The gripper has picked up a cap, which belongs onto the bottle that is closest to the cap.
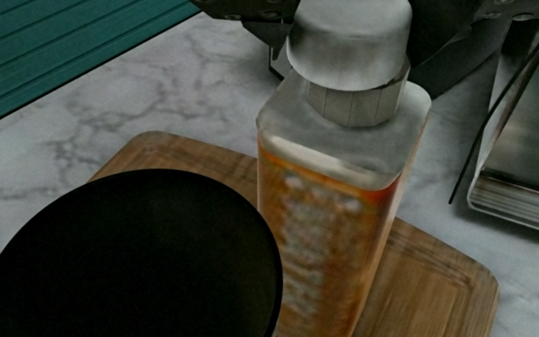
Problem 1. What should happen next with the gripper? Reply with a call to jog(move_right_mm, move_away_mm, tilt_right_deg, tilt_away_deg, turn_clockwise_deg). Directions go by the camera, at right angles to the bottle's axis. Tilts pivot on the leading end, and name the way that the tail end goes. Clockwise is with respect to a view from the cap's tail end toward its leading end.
jog(5.4, 2.0, 0, 0, 0)
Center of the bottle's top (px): (359, 58)
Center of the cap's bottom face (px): (344, 55)
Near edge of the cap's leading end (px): (337, 92)
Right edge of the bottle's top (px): (410, 65)
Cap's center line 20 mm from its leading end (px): (351, 5)
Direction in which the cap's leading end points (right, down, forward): [-0.02, 0.67, 0.74]
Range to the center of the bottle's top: 20.2 cm
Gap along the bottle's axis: 1.9 mm
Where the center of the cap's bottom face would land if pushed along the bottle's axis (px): (343, 59)
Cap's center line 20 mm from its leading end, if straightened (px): (352, 5)
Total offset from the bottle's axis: 5.8 mm
